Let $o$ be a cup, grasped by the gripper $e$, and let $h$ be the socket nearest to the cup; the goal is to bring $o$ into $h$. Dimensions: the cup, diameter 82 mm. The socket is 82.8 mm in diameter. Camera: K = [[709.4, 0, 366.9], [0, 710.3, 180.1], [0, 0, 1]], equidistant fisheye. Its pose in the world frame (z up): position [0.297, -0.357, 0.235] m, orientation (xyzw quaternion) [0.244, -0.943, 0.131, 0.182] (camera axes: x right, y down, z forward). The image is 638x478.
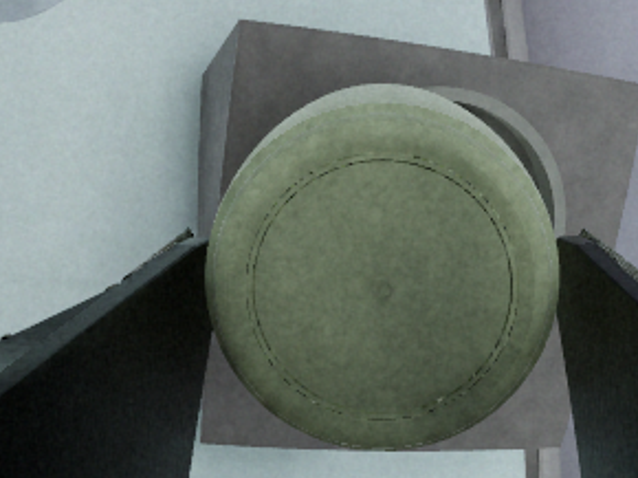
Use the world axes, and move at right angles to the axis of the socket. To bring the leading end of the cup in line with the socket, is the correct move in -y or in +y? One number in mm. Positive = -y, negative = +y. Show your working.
Move right ≈ 19.1 mm, along [-0.83, -0.50, 0.24]
Move down in the image ≈ 6.8 mm, along [-0.56, 0.75, -0.36]
y: 19.1 × -0.5 + 6.8 × 0.75 = -4.5 mm
=> 4.5

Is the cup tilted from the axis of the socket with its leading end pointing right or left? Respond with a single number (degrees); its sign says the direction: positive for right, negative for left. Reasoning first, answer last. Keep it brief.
Leading end at (382, 226)
50 mm back along its center line: (382, 250)
If it were straight, that would be at (428, 290)
The difference has a component of 45.2 px left
At about 4.42 px/mm, that's 45.2 / 4.42 = 10.2 mm
Its tail end leans asin(10.2 / 50) = 12° that way, so its leading end points right
=> 12

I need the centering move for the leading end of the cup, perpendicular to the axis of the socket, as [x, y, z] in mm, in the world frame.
[-19.6, -4.5, 2.2]

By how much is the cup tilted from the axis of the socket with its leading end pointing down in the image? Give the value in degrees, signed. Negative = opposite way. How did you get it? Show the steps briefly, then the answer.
Leading end at (382, 226)
50 mm back along its center line: (382, 250)
If it were straight, that would be at (428, 290)
The difference has a component of 40.6 px up in the image
At about 4.25 px/mm, that's 40.6 / 4.25 = 9.6 mm
Its tail end leans asin(9.6 / 50) = 11° that way, so its leading end points down in the image
=> 11

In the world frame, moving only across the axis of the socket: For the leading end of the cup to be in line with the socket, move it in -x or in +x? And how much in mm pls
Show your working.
Move right ≈ 19.1 mm, along [-0.83, -0.50, 0.24]
Move down in the image ≈ 6.8 mm, along [-0.56, 0.75, -0.36]
x: 19.1 × -0.83 + 6.8 × -0.56 = -19.7 mm
=> 19.7 mm -x

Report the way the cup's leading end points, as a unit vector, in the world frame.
[-0.28, -0.38, -0.88]

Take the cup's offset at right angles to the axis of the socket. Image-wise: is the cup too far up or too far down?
Too far up

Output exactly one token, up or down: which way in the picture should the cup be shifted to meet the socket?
down
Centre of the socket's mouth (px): (434, 233)
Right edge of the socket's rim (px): (554, 224)
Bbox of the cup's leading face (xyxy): [242, 84, 521, 362]
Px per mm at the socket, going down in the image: 3.1
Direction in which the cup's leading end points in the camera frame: [0.02, -0.04, 1.00]
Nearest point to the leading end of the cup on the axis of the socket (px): (445, 244)
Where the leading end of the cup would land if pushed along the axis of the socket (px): (374, 215)
